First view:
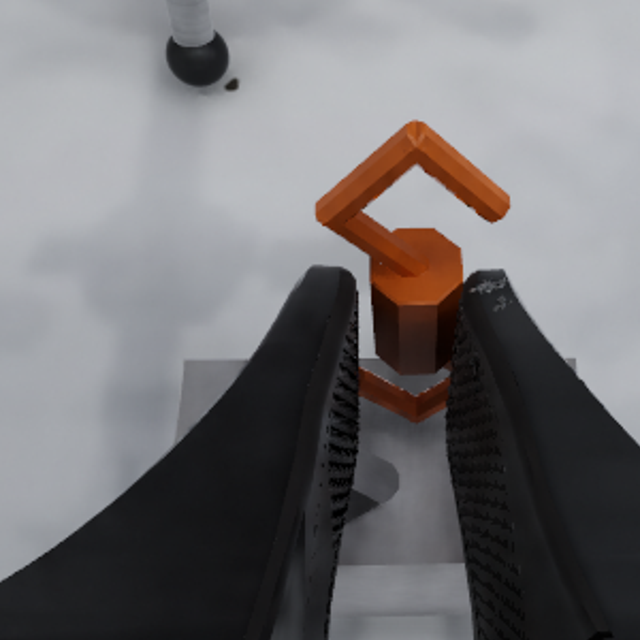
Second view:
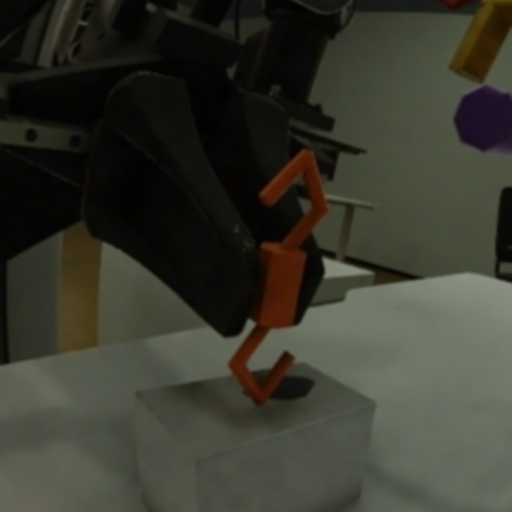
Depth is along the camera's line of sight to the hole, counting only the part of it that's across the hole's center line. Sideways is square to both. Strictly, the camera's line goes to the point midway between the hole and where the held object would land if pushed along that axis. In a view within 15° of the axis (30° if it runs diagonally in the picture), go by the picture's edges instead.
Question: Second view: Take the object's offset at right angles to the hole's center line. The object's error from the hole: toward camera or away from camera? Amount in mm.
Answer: Toward camera, 17.8 mm.
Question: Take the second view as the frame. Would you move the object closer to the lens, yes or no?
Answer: No
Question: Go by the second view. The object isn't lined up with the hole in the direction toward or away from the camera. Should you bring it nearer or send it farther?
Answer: Farther
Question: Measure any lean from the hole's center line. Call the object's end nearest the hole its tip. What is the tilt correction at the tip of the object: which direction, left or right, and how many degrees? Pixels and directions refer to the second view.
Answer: Right, 2°
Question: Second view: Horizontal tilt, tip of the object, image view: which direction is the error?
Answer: Left
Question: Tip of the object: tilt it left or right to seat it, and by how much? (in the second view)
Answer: Right by 2°
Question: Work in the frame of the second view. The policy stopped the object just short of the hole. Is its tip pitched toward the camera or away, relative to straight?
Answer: Its tip is pitched away from the camera.
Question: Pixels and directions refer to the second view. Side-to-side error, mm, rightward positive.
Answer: -5.7 mm
